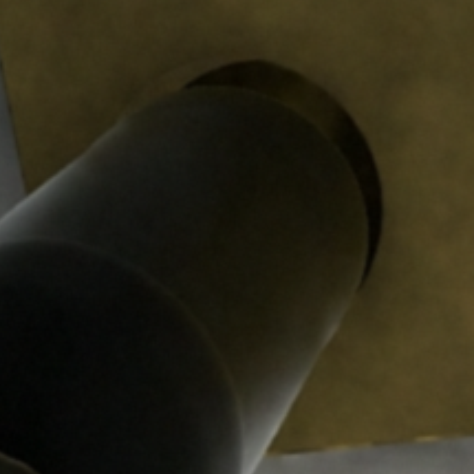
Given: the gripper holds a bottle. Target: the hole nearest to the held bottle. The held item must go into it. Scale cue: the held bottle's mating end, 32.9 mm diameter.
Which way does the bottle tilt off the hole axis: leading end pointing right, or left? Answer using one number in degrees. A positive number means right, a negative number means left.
+2
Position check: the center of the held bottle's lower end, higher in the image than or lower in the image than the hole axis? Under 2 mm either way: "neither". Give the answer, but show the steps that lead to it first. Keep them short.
Leading end at (227, 217), hole at (232, 202)
Gap along the axis ≈ 8.9 mm
Pushed straight in, it lands at (244, 212)
Its miss has a component of 9.7 px down in the image
Scale that way ≈ 8.3 px/mm
Offset = 9.7 / 8.3 = 1.2 mm
Final answer: neither
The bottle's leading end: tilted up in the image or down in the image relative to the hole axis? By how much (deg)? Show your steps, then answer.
Leading end at (227, 217)
50 mm back along its center line: (83, 387)
If it were straight, that would be at (94, 256)
The difference has a component of 134.3 px down in the image
At about 11.2 px/mm, that's 134.3 / 11.2 = 12.0 mm
Its tail end leans asin(12.0 / 50) = 14° that way, so its leading end points up in the image
Final answer: up, 14 deg
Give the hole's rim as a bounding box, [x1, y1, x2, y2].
[94, 57, 382, 348]
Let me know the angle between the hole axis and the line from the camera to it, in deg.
13 deg
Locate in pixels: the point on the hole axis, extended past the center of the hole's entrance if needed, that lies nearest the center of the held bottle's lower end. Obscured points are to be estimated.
(214, 207)
